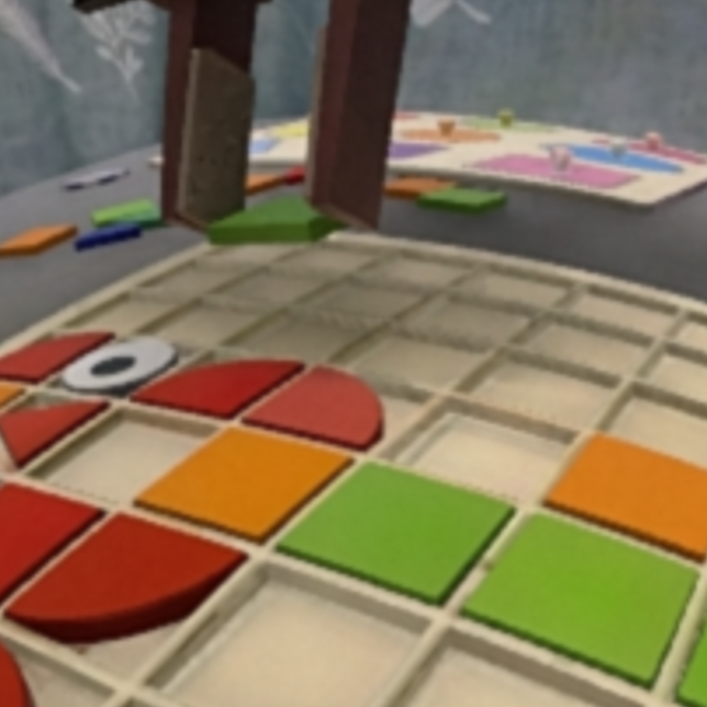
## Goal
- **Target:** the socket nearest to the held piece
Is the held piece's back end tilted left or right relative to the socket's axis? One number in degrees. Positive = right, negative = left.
-4
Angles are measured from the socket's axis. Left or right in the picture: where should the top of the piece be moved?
Right
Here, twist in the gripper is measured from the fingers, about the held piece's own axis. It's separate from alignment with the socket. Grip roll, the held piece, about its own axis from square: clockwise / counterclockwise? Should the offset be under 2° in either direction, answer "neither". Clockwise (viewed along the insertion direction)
clockwise
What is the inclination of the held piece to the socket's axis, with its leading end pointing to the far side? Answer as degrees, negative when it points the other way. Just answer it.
-2
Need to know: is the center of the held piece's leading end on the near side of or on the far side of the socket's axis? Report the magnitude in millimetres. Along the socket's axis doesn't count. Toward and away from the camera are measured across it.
Can't tell exactly from this view: probably between 4.0 mm to the near side and 6.0 mm to the far side. A closer look or another angle would help.
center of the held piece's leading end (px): [295, 227]
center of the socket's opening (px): [303, 331]
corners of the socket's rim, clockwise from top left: [220, 345], [290, 305], [385, 320], [318, 361]
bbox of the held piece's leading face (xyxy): [208, 213, 380, 246]
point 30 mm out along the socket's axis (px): [292, 206]
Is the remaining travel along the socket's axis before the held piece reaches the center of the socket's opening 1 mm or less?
no
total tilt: 5°
